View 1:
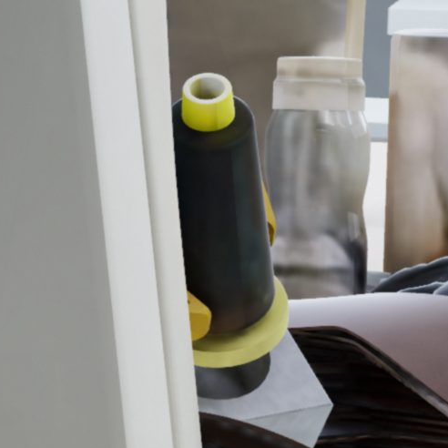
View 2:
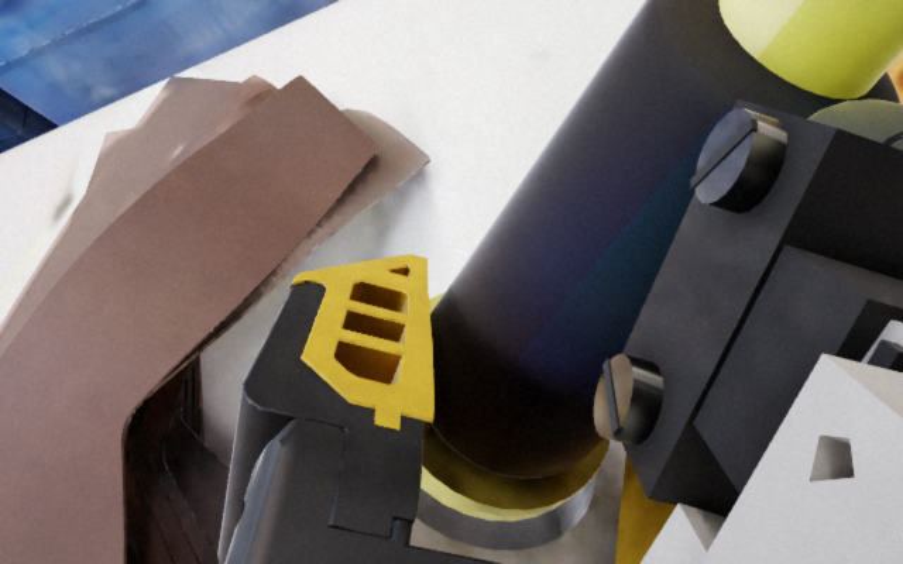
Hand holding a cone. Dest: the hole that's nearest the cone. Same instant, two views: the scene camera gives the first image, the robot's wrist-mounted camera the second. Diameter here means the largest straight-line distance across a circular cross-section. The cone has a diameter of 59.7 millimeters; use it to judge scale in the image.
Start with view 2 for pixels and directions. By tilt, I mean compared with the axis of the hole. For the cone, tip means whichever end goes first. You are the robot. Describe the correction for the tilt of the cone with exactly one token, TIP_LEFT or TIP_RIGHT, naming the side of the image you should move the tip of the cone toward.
TIP_RIGHT
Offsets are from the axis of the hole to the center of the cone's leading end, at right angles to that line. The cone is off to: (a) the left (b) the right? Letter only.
a
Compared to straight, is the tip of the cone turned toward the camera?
No
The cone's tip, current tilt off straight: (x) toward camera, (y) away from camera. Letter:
y
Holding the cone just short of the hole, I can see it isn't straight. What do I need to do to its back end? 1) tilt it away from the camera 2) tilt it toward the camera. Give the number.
1
